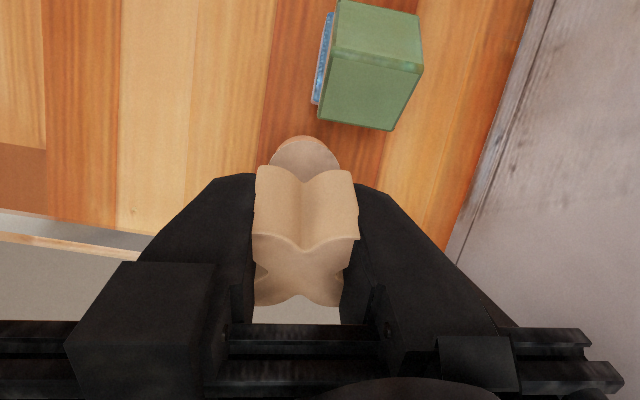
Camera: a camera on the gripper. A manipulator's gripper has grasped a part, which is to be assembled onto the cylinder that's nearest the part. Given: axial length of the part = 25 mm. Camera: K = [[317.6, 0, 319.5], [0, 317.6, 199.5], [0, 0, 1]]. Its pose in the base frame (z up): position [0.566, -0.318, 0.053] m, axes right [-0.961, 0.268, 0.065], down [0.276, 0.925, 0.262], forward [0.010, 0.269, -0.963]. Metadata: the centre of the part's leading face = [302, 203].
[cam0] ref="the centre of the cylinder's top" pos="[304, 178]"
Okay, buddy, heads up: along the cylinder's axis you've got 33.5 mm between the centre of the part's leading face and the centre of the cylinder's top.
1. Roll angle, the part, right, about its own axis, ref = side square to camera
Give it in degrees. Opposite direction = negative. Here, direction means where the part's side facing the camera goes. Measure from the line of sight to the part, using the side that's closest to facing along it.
4
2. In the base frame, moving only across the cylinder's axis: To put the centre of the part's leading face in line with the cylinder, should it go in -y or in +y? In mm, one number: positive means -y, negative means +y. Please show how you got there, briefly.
Move right ≈ 1.1 mm, along [-0.96, 0.27, 0.00]
Move down in the image ≈ -0.5 mm, along [0.27, 0.96, 0.00]
y: 1.1 × 0.27 + -0.5 × 0.96 = -0.2 mm
Answer: 0.2
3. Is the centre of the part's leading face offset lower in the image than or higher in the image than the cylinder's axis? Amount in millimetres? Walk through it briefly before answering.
Leading end at [302, 203], cylinder at [304, 178]
Gap along the axis ≈ 33.5 mm
Pushed straight on, it lands at [301, 179]
Its miss has a component of 1.3 px down in the image
Scale that way ≈ 2.57 px/mm
Offset = 1.3 / 2.57 = 0.5 mm
Answer: 0.5 mm lower
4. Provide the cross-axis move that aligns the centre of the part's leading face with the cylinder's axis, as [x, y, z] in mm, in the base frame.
[-1.2, -0.2, 0.0]
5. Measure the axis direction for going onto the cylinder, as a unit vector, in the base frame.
[0.00, 0.00, -1.00]
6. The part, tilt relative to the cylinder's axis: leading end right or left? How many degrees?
1° right
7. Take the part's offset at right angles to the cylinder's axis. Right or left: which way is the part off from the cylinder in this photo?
It's off to the left.
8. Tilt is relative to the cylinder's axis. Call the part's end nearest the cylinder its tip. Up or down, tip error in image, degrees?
Up 22°
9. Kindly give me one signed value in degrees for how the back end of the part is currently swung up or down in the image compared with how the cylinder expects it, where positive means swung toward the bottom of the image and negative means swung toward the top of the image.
+22°
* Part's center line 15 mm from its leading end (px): [302, 242]
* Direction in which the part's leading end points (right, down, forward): [-0.05, -0.61, 0.79]
